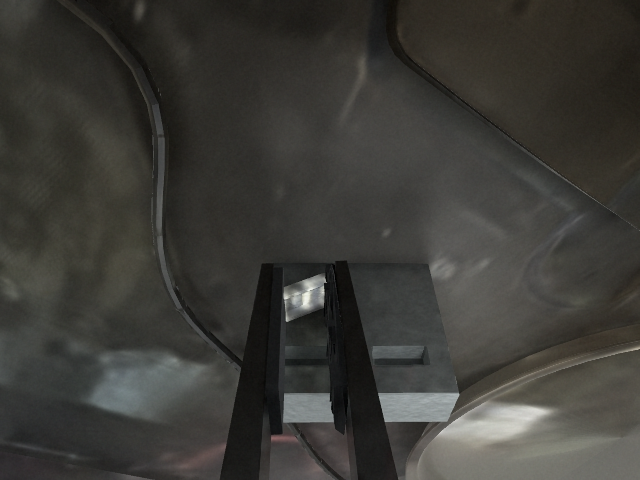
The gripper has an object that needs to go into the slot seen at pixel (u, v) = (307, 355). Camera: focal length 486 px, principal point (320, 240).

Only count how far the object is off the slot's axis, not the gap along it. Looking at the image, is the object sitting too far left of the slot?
Yes
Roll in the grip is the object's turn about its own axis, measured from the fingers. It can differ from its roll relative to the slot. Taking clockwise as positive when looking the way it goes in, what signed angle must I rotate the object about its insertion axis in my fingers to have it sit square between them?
23°
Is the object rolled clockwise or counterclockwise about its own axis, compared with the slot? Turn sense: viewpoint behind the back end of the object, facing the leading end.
Counterclockwise
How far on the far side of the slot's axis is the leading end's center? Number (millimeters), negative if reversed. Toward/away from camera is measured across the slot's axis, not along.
11.6
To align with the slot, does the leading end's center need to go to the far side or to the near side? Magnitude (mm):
Near side, 11.6 mm
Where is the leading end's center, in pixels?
(305, 310)
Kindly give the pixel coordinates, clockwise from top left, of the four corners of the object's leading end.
(281, 313), (324, 297), (330, 306), (286, 323)
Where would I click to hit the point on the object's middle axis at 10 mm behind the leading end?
(305, 290)
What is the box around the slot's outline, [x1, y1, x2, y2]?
[278, 345, 336, 365]
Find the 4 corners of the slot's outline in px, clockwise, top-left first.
(279, 346), (335, 345), (336, 365), (278, 365)
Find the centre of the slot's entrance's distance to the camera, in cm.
16.4 cm
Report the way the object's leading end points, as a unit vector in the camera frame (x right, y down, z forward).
[0.01, 0.72, 0.69]
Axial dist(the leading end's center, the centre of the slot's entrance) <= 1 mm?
No
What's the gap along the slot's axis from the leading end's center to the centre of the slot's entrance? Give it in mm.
9.2 mm
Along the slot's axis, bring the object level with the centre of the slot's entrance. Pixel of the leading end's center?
(305, 326)
